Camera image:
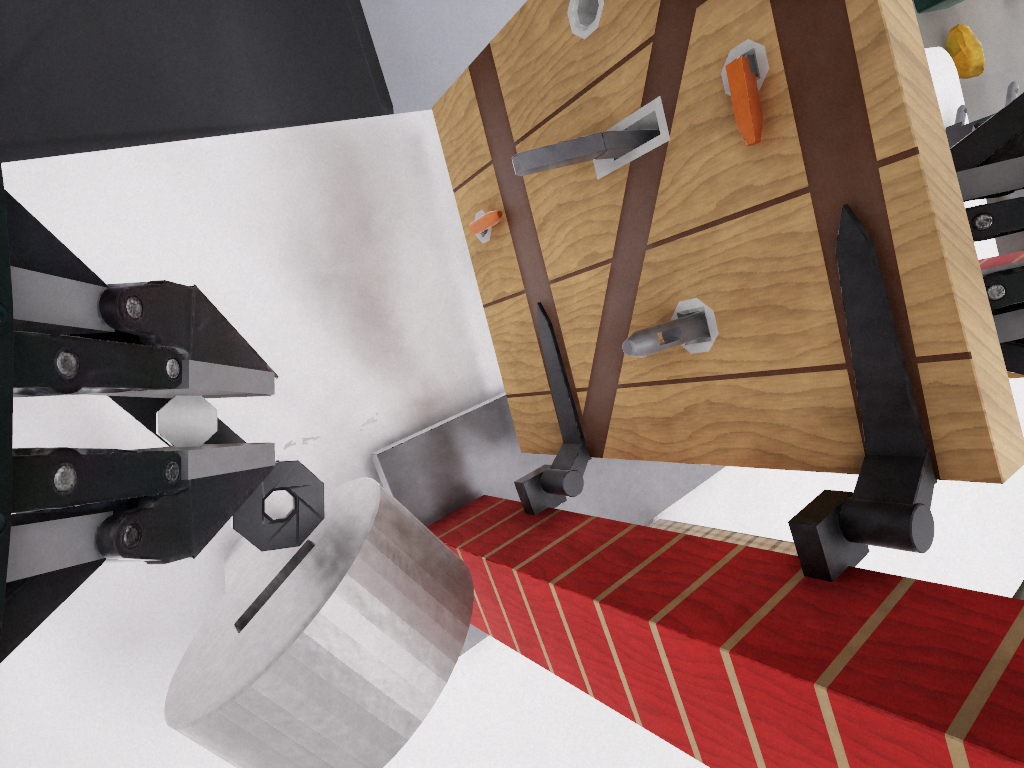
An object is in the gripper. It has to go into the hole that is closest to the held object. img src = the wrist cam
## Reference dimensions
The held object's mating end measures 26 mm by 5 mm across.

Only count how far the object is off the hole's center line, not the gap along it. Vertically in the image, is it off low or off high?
High

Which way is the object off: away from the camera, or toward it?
toward

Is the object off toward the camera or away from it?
toward
